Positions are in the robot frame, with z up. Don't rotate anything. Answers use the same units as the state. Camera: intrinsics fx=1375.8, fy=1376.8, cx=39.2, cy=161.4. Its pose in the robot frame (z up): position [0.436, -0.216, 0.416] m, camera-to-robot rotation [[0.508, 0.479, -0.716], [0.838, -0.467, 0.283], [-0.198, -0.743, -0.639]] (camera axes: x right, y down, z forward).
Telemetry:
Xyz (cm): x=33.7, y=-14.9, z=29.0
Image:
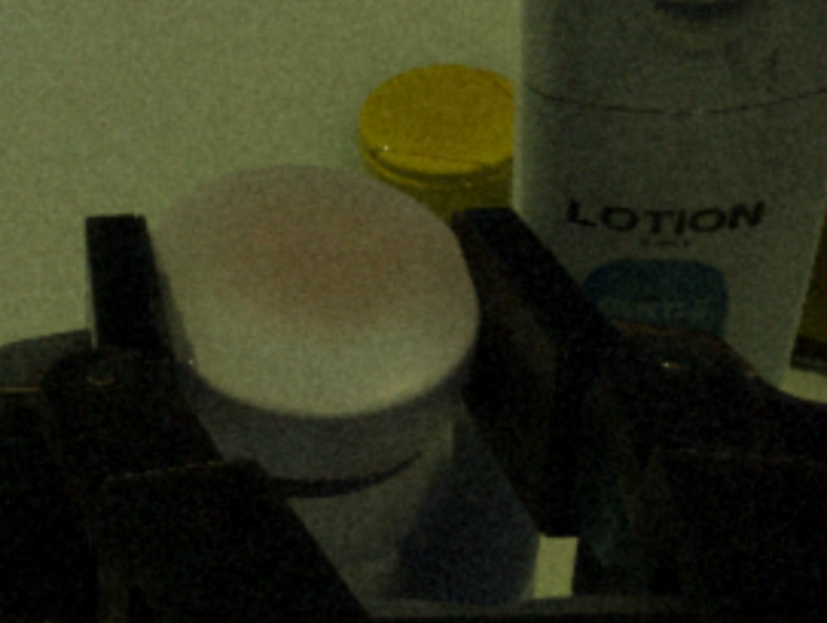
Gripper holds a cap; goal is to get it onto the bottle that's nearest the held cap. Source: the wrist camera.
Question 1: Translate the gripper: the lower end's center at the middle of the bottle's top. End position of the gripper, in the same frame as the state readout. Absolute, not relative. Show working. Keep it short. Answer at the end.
Now at x=33.7, y=-14.9, z=29.0
Move by x=0.0, y=0.0, z=-0.7
x: 33.7 + 0.0 = 33.7
y: -14.9 + 0.0 = -14.9
z: 29.0 - 0.7 = 28.3
=> x=33.7, y=-14.9, z=28.3
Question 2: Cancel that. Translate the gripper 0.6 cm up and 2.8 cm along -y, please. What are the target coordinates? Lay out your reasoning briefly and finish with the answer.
Now at x=33.7, y=-14.9, z=29.0
Move by x=0.0, y=-2.8, z=0.6
x: 33.7 + 0.0 = 33.7
y: -14.9 - 2.8 = -17.7
z: 29.0 + 0.6 = 29.6
=> x=33.7, y=-17.7, z=29.6
